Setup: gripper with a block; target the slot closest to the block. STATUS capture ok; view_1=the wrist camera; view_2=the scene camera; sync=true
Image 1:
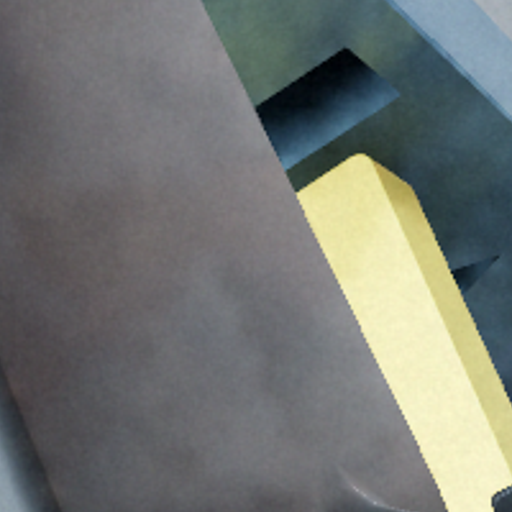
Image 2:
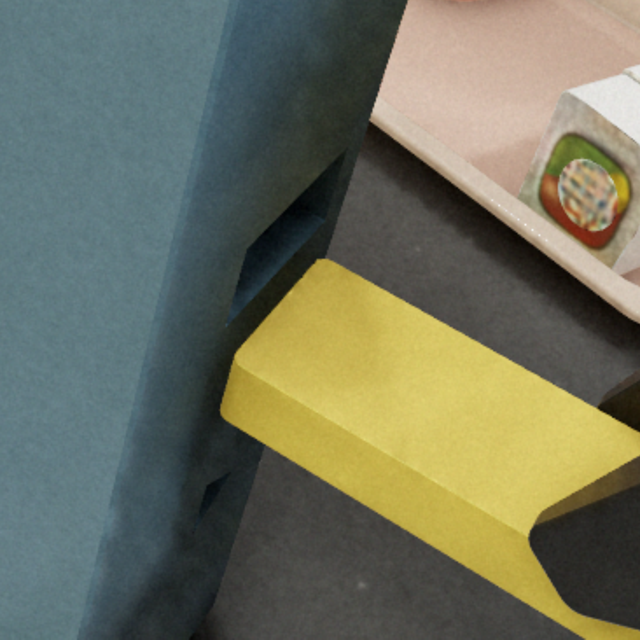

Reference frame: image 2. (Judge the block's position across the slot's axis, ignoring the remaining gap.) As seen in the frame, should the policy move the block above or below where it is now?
Above

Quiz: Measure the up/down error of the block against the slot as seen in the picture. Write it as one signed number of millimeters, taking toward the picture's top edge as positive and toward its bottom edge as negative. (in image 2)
-12.0 mm

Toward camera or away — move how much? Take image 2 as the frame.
4.8 mm toward the camera.

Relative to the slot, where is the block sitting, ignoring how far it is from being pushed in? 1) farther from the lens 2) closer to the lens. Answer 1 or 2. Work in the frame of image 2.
1
